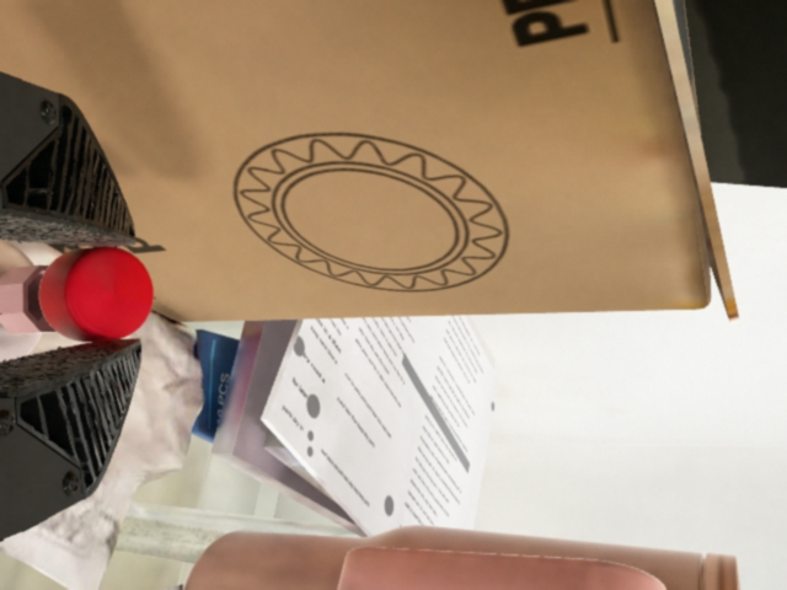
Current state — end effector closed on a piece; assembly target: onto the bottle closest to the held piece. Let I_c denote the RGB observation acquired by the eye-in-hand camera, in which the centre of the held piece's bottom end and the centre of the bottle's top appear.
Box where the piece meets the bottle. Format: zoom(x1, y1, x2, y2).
zoom(0, 240, 170, 410)
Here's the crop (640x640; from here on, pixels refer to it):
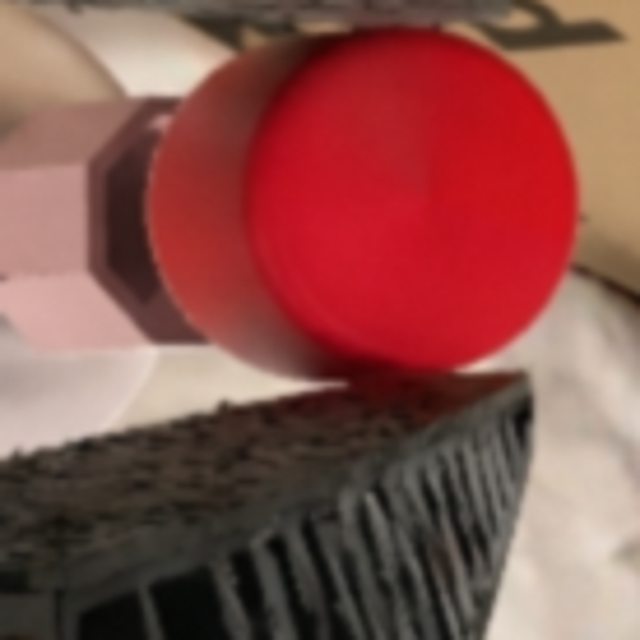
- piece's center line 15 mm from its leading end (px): (425, 199)
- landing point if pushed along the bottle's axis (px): (202, 218)
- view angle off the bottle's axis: 40°
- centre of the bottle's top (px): (198, 219)
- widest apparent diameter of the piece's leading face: 346 px
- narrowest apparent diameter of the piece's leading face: 335 px
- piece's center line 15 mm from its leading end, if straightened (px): (478, 197)
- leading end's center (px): (316, 209)

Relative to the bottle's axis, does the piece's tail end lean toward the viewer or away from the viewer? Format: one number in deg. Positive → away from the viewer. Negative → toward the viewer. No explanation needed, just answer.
-16

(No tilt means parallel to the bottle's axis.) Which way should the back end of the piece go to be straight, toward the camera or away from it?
Away from the camera, by 16°.
